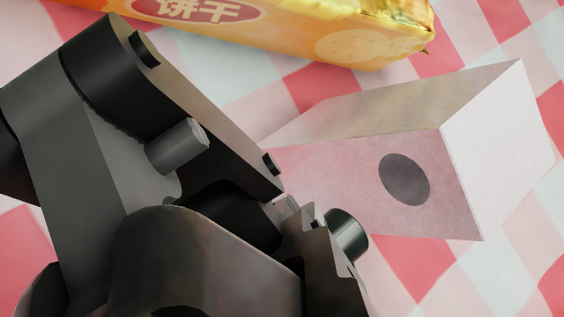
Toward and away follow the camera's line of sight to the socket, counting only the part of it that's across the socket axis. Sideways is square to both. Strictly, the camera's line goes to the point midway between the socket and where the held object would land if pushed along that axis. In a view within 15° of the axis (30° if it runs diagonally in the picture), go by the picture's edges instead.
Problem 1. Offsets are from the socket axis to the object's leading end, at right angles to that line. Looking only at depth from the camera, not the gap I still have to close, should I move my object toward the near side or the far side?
Toward the near side.

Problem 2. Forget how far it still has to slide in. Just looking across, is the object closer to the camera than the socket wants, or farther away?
farther away

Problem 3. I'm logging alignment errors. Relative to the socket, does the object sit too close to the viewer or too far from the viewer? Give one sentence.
It sits too far from the viewer.

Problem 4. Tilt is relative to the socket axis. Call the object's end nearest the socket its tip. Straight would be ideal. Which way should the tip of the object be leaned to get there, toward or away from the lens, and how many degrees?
Away from the lens, 4.5°

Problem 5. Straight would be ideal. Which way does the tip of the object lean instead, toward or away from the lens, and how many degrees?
Toward the lens, 4.5°
